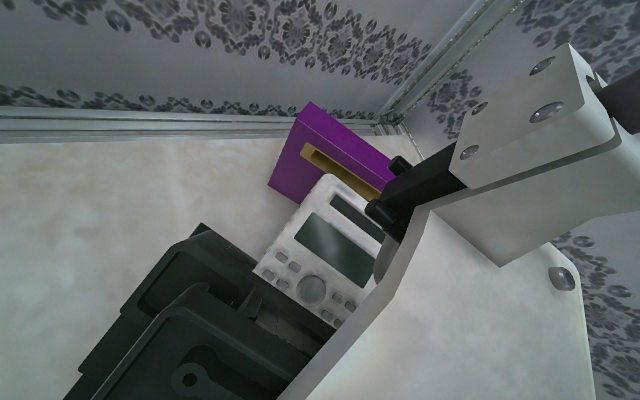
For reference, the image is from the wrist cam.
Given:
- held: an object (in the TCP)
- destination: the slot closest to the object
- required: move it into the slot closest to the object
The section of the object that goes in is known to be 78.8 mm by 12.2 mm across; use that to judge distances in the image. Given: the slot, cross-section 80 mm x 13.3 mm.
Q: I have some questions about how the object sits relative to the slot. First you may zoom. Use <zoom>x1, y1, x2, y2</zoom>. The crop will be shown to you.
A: <zoom>200, 60, 510, 370</zoom>
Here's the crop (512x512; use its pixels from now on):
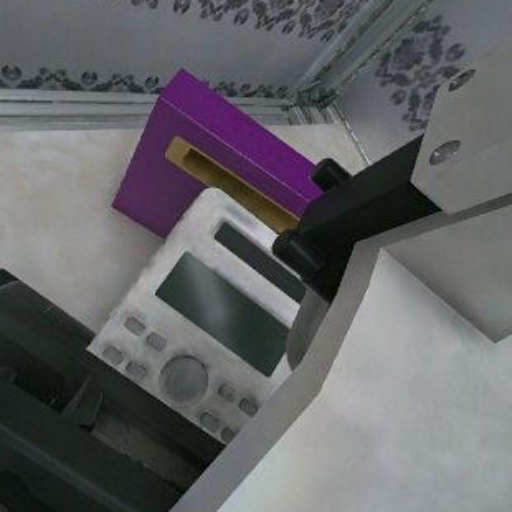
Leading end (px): (275, 236)
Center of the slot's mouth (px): (257, 205)
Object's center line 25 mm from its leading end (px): (244, 281)
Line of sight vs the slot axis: 49 degrees
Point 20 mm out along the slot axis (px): (245, 238)
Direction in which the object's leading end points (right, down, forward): [0.58, -0.79, 0.20]
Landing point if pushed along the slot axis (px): (279, 223)
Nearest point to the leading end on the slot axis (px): (252, 218)

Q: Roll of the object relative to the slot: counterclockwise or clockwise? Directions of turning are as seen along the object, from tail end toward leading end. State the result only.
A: Counterclockwise

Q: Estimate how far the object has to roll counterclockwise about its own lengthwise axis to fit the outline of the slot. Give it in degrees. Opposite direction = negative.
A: -2

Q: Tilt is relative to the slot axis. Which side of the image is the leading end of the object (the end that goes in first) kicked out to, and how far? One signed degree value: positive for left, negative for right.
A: -15°

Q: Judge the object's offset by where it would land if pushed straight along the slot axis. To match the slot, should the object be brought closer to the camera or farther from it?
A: Closer

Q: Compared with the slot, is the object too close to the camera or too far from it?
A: Too far

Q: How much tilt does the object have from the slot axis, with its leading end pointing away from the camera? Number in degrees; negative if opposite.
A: -18

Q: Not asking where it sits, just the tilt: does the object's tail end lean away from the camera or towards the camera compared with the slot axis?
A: Away

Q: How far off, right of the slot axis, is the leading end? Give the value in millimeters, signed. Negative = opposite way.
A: 12.0

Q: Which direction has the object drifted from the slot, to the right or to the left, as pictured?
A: It has drifted to the right.
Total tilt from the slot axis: 23 degrees
